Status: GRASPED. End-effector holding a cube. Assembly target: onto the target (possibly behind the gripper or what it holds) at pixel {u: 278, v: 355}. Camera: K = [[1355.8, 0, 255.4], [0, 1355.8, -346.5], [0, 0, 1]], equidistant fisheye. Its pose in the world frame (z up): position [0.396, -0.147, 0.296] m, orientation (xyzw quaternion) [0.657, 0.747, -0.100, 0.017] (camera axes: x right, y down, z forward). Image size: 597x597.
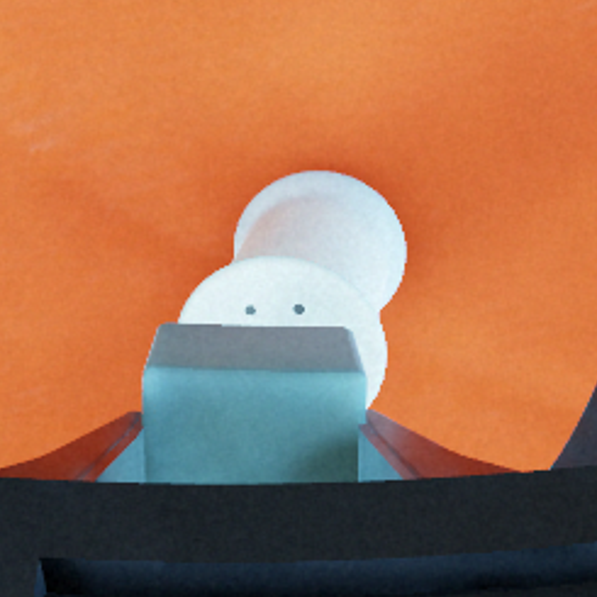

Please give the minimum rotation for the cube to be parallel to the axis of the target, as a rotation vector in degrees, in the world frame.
[8, 9, 0]
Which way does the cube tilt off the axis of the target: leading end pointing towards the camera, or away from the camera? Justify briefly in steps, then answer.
Leading end at [253, 411]
20 mm back along its center line: [252, 461]
If it were straight, that would be at [223, 482]
The difference has a component of 27.4 px towards the camera
At about 7.66 px/mm, that's 27.4 / 7.66 = 3.6 mm
Its tail end leans asin(3.6 / 20) = 10° that way, so its leading end points away from the camera
=> Away
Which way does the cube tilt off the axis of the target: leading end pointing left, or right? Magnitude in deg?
Left, 6°
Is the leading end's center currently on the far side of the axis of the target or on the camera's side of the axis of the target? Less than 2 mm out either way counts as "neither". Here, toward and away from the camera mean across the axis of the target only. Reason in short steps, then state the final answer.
Leading end at [253, 411], target at [278, 355]
Gap along the axis ≈ 20.2 mm
Pushed straight on, it lands at [276, 352]
Its miss has a component of 2.3 px towards the camera
Scale that way ≈ 6.48 px/mm
Offset = 2.3 / 6.48 = 0.4 mm
=> neither
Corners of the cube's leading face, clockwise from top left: [157, 319], [354, 324], [347, 496], [153, 491]
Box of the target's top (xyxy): [174, 258, 384, 447]
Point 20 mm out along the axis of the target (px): [255, 413]
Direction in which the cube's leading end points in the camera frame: [0.00, 0.26, 0.97]
